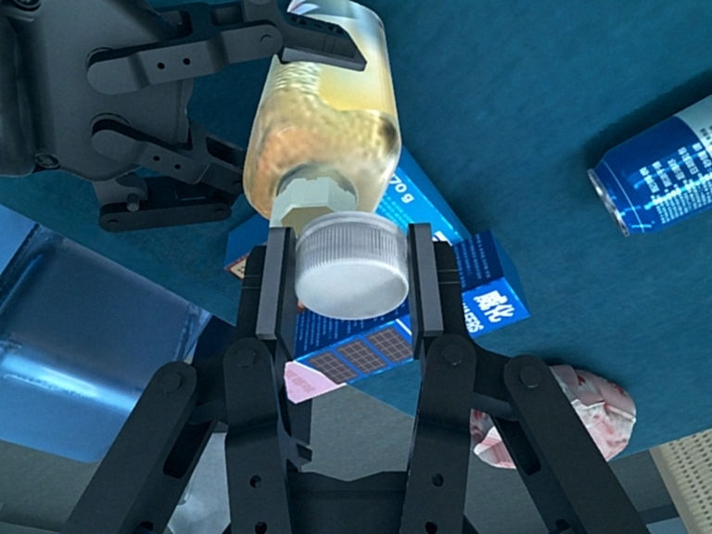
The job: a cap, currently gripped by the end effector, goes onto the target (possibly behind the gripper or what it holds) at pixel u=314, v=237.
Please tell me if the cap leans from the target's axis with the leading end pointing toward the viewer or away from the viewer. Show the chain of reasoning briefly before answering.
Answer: Leading end at (351, 247)
10 mm back along its center line: (351, 272)
If it were straight, that would be at (352, 269)
The difference has a component of 3.8 px away from the viewer
At about 2.22 px/mm, that's 3.8 / 2.22 = 1.7 mm
Its tail end leans asin(1.7 / 10) = 10° that way, so its leading end points toward the viewer
Final answer: Toward
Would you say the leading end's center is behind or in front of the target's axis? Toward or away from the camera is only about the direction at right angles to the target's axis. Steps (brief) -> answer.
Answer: Leading end at (351, 247), target at (314, 237)
Gap along the axis ≈ 7.4 mm
Pushed straight on, it lands at (351, 233)
Its miss has a component of 5.1 px toward the viewer
Scale that way ≈ 2.21 px/mm
Offset = 5.1 / 2.21 = 2.3 mm
Final answer: In front
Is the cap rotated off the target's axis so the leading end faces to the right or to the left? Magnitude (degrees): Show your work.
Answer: Leading end at (351, 247)
10 mm back along its center line: (351, 272)
If it were straight, that would be at (352, 269)
The difference has a component of 0.1 px to the left
At about 3.15 px/mm, that's 0.1 / 3.15 = 0.0 mm
Its tail end leans asin(0.0 / 10) = 0° that way
Final answer: 0°
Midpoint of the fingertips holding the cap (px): (351, 255)
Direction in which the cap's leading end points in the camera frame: [-0.01, -0.82, 0.58]
